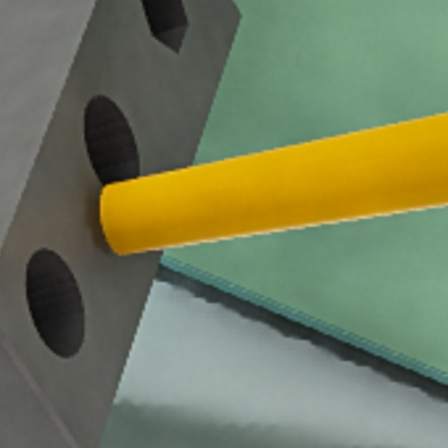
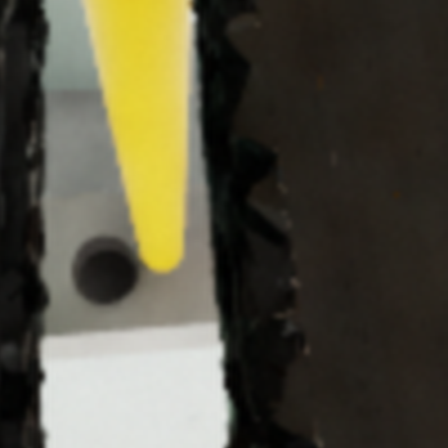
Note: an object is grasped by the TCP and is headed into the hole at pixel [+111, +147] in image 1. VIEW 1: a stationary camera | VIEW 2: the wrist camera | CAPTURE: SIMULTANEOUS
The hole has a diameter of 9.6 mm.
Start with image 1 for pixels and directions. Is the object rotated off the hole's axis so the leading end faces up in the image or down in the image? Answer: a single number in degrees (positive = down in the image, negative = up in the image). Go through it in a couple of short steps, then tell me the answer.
Leading end at [115, 219]
20 mm back along its center line: [329, 180]
If it were straight, that would be at [318, 163]
The difference has a component of 19.9 px down in the image
At about 11.84 px/mm, that's 19.9 / 11.84 = 1.7 mm
Its rear end leans asin(1.7 / 20) = 5° that way, so its leading end points up in the image
Final answer: -5
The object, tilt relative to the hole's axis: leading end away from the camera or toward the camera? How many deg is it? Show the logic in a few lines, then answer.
Leading end at [115, 219]
20 mm back along its center line: [329, 180]
If it were straight, that would be at [318, 163]
The difference has a component of 7.0 px away from the camera
At about 4.89 px/mm, that's 7.0 / 4.89 = 1.4 mm
Its rear end leans asin(1.4 / 20) = 4° that way, so its leading end points toward the camera
Final answer: toward, 4 deg
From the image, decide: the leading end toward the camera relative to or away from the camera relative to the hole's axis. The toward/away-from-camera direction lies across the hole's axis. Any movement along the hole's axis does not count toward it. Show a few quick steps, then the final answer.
Leading end at [115, 219], hole at [111, 147]
Gap along the axis ≈ 1.4 mm
Pushed straight in, it lands at [101, 223]
Its miss has a component of 30.7 px toward the camera
Scale that way ≈ 5.23 px/mm
Offset = 30.7 / 5.23 = 5.9 mm
Final answer: toward
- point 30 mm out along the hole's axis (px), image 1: [416, 59]
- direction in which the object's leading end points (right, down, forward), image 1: [-0.86, 0.18, 0.48]
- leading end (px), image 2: [161, 248]
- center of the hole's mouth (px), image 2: [104, 269]
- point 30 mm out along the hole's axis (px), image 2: [97, 238]
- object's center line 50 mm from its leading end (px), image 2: [151, 140]
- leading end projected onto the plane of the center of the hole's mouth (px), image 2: [161, 250]
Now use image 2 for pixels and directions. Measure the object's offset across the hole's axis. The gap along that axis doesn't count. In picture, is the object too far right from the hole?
Yes
